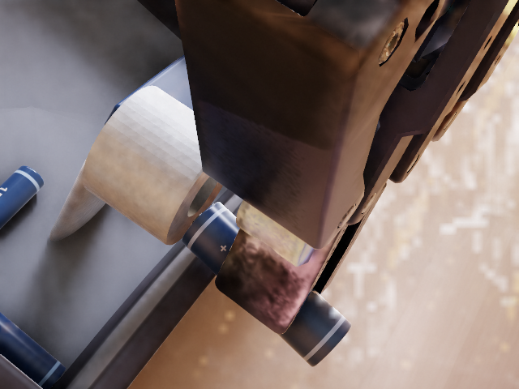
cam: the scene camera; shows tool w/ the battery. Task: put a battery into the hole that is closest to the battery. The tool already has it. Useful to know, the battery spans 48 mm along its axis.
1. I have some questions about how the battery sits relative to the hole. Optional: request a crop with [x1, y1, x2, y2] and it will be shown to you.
[110, 110, 380, 380]
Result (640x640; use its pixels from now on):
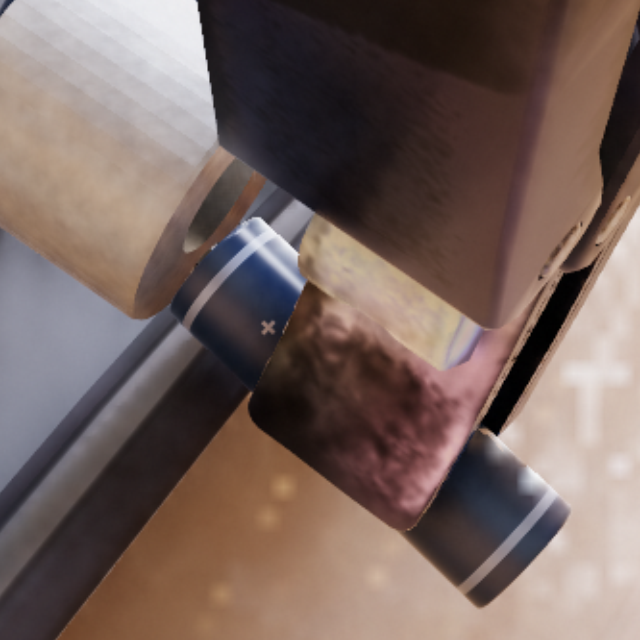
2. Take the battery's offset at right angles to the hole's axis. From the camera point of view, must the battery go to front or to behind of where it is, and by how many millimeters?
To behind, 5 mm
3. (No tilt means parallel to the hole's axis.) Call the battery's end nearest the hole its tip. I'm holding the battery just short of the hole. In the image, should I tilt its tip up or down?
Down
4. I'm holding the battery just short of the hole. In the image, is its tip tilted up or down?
Up
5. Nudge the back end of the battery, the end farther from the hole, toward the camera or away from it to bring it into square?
Away from it
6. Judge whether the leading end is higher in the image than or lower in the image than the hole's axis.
lower
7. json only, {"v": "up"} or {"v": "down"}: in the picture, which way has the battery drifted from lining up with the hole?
{"v": "down"}
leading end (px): (206, 257)
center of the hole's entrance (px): (222, 198)
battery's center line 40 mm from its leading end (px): (471, 508)
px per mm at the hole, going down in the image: 8.7
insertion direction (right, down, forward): [-0.82, -0.55, 0.14]
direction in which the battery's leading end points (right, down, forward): [-0.73, -0.66, 0.18]
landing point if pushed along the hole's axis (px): (181, 240)
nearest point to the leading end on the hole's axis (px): (246, 214)
